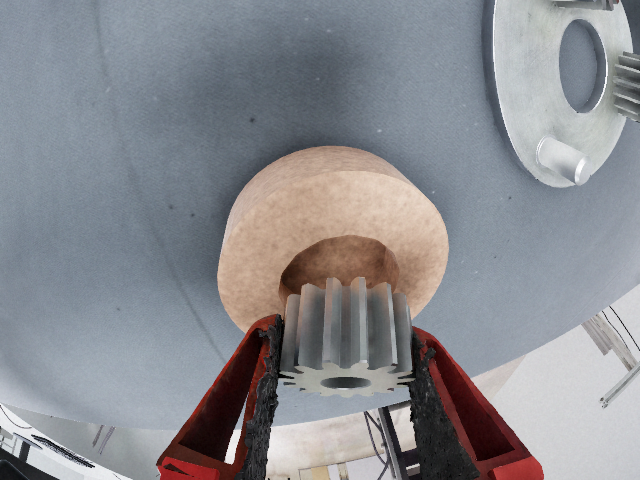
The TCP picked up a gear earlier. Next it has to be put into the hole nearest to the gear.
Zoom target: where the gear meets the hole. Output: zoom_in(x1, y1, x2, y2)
zoom_in(230, 180, 470, 420)
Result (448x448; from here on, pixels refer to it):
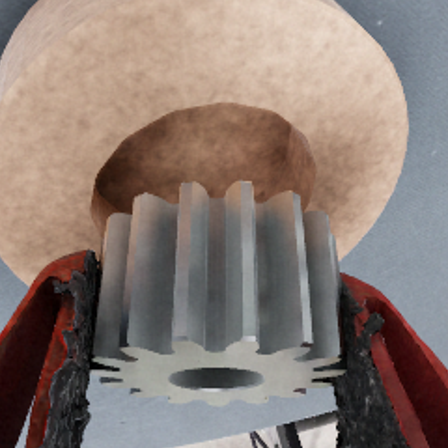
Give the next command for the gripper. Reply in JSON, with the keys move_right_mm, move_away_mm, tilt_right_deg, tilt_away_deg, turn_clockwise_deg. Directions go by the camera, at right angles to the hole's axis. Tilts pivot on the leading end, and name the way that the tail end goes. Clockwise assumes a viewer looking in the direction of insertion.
{"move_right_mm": 0.5, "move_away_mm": -2.4, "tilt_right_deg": 15, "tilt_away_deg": -10, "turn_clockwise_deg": 0}
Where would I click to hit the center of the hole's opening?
(207,200)
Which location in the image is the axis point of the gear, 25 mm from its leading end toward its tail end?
(216,378)
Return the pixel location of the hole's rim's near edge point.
(178,109)
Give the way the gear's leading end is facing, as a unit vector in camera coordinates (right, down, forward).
[0.06, -0.73, 0.68]
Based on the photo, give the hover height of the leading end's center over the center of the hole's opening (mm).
9.6 mm
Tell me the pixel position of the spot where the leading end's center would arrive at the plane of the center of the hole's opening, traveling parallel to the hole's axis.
(207,209)
